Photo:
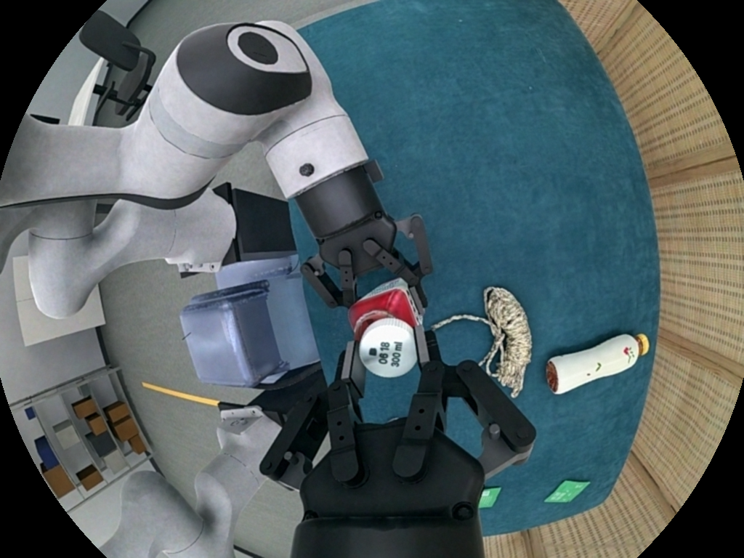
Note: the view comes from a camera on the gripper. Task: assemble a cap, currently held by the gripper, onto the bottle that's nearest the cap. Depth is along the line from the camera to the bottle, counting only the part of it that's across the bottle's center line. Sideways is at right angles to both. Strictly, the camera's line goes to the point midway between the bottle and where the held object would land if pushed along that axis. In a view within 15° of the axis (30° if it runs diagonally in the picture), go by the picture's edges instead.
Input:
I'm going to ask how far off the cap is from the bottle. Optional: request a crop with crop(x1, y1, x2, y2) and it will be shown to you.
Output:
crop(330, 250, 490, 410)
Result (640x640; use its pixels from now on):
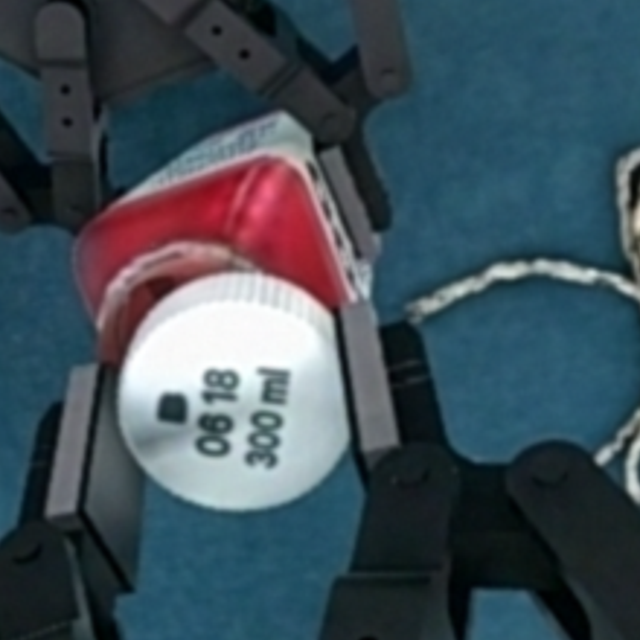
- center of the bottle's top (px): x=194, y=337
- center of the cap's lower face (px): x=241, y=370
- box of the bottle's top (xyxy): [97, 240, 295, 429]
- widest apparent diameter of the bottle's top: 201 px
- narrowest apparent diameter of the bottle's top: 185 px
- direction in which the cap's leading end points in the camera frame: [0.14, -0.21, 0.97]
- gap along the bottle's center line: 29.2 mm
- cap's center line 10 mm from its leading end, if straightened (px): x=232, y=390
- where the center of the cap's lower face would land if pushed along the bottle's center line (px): x=264, y=322

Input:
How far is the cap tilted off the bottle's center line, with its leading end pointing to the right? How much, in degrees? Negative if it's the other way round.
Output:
-7

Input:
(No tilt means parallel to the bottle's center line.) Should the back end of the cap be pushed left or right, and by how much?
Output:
Left, 7°

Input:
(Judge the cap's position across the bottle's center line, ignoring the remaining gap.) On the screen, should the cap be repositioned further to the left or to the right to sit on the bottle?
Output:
It should be repositioned further to the left.

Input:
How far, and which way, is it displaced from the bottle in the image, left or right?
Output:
11.4 mm right

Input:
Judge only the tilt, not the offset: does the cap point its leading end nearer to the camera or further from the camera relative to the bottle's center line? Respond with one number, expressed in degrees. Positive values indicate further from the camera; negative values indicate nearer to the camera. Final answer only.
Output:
-2

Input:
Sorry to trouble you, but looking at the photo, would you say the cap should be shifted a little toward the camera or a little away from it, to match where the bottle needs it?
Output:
away

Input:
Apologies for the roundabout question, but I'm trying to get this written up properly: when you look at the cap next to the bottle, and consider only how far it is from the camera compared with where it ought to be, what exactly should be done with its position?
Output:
Move it farther from the camera
